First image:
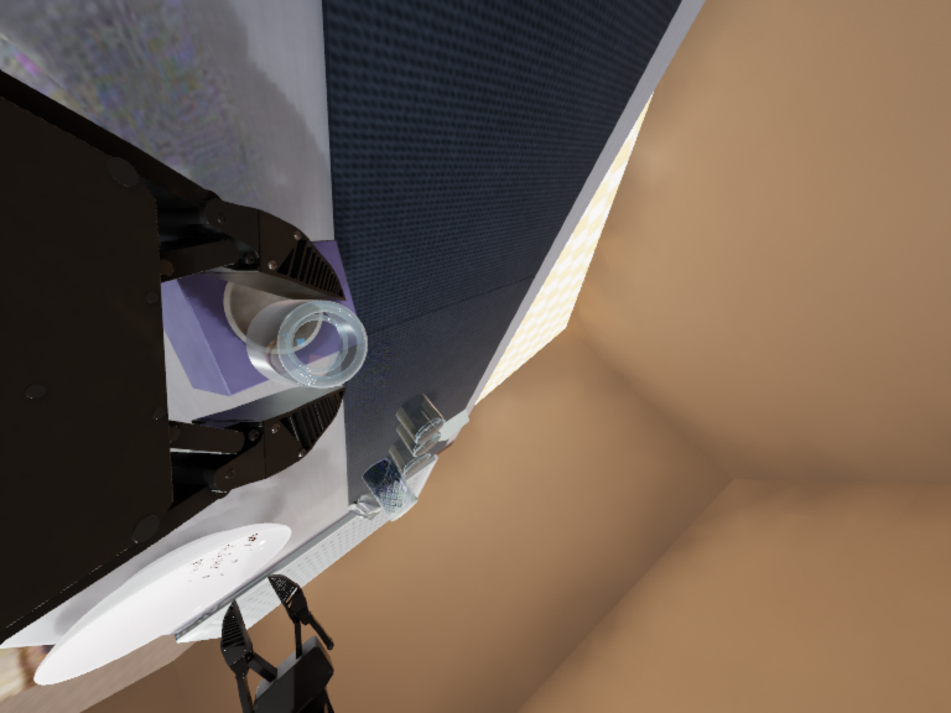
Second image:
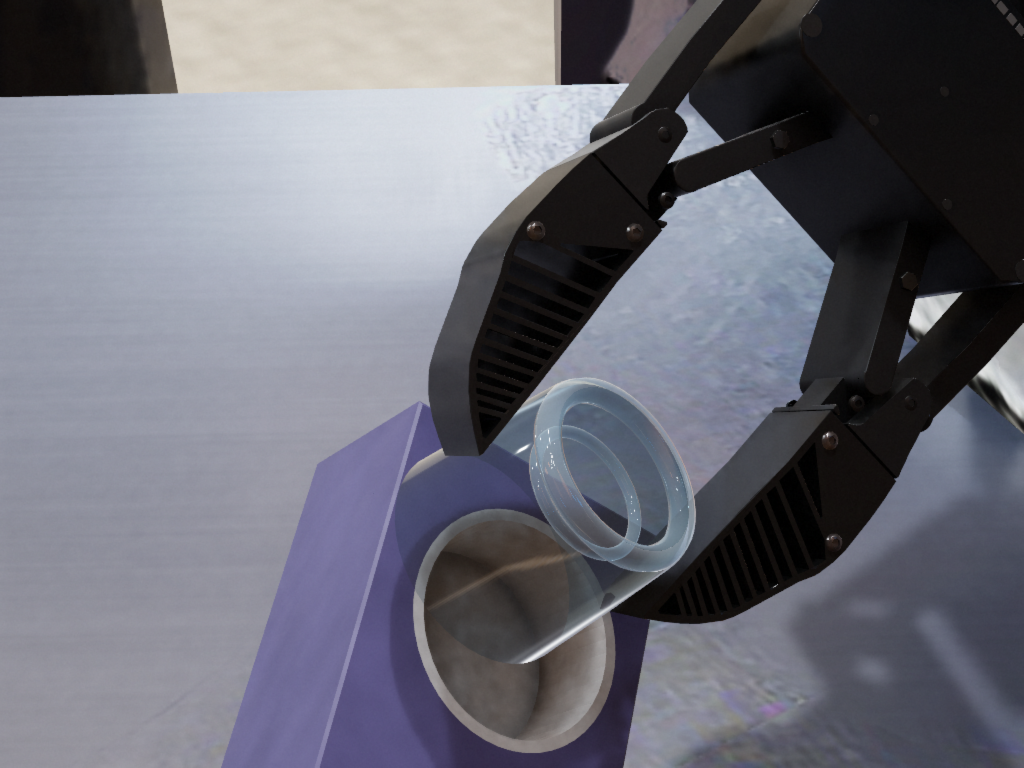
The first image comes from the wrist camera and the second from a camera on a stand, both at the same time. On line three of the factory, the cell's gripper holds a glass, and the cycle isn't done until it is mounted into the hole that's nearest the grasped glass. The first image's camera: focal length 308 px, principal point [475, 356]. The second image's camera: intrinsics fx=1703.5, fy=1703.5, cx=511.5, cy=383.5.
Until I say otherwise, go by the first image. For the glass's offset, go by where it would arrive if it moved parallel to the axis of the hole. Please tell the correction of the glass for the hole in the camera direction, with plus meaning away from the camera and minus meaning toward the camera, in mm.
-0.9 mm
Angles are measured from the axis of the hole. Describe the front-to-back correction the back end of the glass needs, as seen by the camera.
Leaning away from the camera
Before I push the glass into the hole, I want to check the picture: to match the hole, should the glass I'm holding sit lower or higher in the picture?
higher
